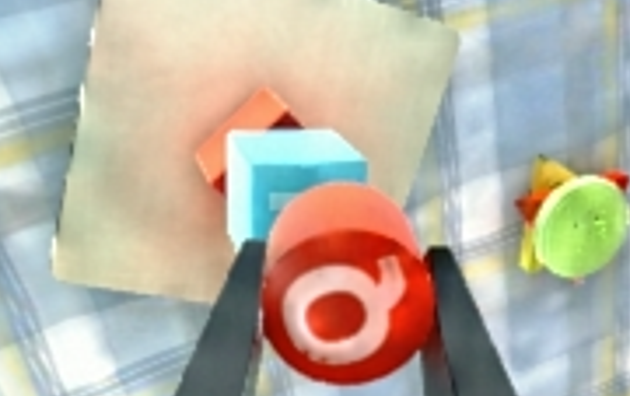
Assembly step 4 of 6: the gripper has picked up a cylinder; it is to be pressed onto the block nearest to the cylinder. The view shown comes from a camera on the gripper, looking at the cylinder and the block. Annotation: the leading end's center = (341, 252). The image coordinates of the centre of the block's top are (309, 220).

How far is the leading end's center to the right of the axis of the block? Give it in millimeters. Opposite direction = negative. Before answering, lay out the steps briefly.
Leading end at (341, 252), block at (309, 220)
Gap along the axis ≈ 26.9 mm
Pushed straight on, it lands at (307, 208)
Its miss has a component of 0.7 px left
Scale that way ≈ 4.04 px/mm
Offset = 0.7 / 4.04 = 0.2 mm
Answer: -0.2

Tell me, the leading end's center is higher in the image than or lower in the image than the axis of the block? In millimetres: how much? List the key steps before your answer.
Leading end at (341, 252), block at (309, 220)
Gap along the axis ≈ 26.9 mm
Pushed straight on, it lands at (307, 208)
Its miss has a component of 11.9 px toward the top of the picture
Scale that way ≈ 3.89 px/mm
Offset = 11.9 / 3.89 = 3.1 mm
Answer: 3.1 mm higher
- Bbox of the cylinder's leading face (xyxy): [268, 181, 414, 317]
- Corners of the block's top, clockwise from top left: (249, 163), (370, 159), (361, 271), (248, 280)
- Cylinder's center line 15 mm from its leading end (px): (344, 281)
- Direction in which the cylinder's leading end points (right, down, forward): [-0.06, -0.39, 0.92]
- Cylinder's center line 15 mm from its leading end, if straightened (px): (365, 282)
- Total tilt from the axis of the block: 15°
